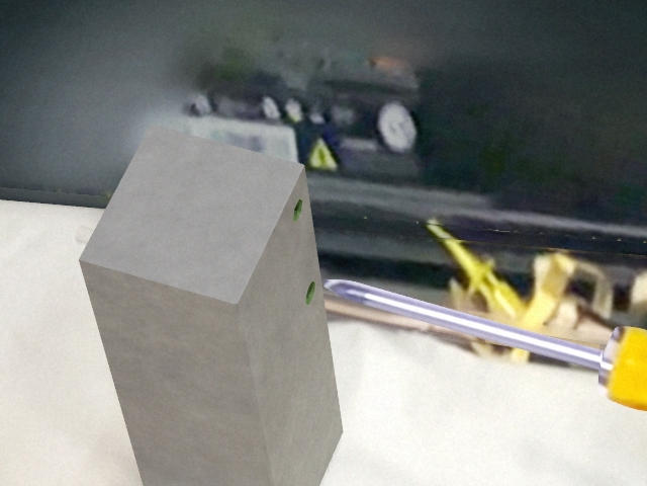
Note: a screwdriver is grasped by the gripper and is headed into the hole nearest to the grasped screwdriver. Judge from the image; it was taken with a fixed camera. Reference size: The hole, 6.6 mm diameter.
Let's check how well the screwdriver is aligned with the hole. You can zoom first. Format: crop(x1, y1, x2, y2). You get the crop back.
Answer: crop(260, 180, 410, 330)
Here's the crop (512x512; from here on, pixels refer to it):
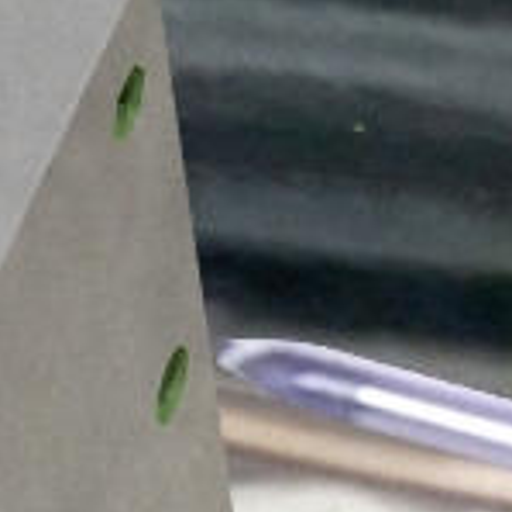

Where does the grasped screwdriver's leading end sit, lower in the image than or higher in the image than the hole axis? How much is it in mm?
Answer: higher, 3.7 mm

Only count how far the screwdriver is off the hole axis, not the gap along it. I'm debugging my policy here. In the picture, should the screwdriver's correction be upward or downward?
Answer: Downward

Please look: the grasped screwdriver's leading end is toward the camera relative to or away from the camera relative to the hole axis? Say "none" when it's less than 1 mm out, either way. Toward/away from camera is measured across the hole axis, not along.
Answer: toward

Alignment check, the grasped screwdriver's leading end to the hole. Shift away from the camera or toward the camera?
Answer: away

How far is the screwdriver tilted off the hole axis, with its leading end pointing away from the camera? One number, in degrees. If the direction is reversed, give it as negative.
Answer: 0
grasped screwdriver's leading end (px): [223, 351]
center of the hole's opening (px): [172, 384]
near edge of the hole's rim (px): [161, 382]
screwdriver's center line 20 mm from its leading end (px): [452, 417]
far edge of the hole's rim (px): [183, 387]
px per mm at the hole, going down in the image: 12.3
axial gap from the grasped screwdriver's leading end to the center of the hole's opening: 4.1 mm
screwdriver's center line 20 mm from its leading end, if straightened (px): [452, 415]
